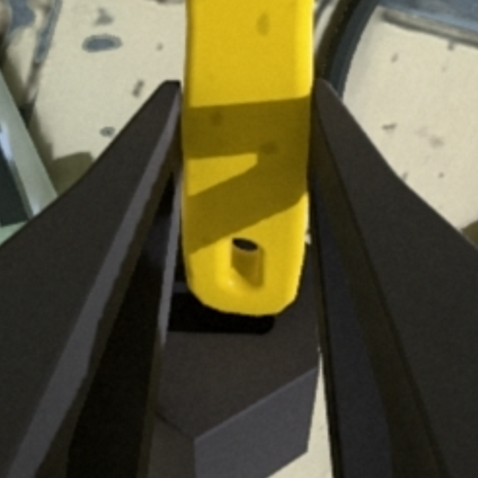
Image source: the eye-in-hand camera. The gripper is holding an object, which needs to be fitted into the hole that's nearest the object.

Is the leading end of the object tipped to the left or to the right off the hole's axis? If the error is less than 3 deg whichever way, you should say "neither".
neither
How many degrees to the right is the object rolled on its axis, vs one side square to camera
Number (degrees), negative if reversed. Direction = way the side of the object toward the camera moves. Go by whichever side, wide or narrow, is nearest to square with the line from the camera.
-8
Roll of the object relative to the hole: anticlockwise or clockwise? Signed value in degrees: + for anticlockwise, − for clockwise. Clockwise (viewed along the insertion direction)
-5
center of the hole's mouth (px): (210, 297)
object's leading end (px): (243, 295)
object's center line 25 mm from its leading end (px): (245, 221)
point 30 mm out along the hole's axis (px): (208, 208)
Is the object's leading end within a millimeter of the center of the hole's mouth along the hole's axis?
yes
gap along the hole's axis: 0.4 mm
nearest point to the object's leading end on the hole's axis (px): (210, 296)
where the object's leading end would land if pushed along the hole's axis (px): (243, 296)
